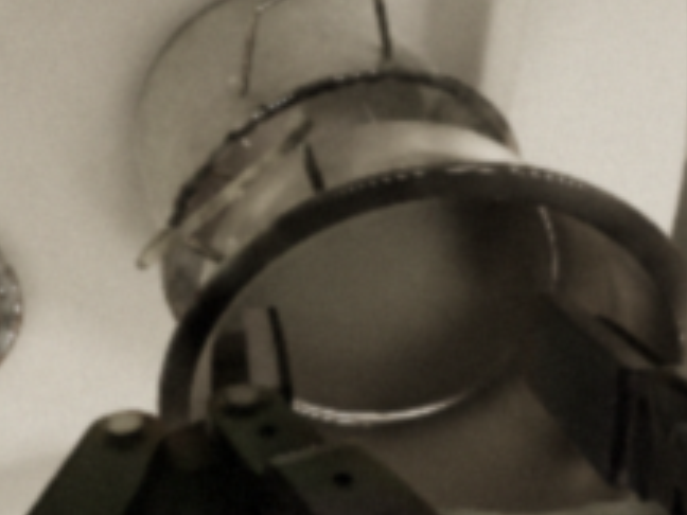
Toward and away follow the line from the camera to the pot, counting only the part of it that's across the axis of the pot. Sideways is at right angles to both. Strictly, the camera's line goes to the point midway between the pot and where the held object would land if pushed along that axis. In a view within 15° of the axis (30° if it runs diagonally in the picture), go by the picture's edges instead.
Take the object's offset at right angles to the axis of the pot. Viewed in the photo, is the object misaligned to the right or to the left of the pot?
Right
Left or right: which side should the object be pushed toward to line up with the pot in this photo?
left
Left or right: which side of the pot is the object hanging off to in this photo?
right
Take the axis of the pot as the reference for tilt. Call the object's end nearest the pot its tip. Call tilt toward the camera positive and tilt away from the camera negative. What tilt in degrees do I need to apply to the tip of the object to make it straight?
+15°
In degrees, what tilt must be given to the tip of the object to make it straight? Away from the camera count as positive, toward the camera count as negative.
-15°
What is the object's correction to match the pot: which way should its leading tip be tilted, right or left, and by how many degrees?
Left, 6 degrees
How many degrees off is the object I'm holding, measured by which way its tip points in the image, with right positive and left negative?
6°
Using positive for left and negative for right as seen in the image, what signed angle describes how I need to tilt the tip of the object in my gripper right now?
6°
